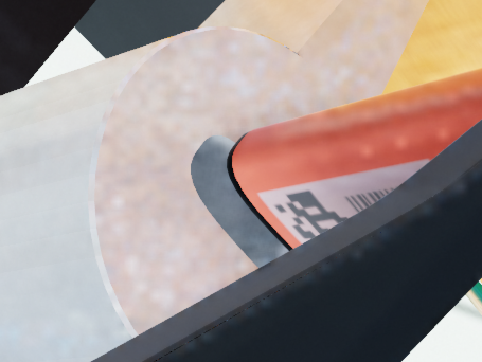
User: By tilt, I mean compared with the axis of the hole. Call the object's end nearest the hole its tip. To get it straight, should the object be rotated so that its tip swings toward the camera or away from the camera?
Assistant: Toward the camera
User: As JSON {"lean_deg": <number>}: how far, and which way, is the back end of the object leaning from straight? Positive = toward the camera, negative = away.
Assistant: {"lean_deg": 8}
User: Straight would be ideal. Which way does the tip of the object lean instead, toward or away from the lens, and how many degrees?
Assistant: Away from the lens, 8°
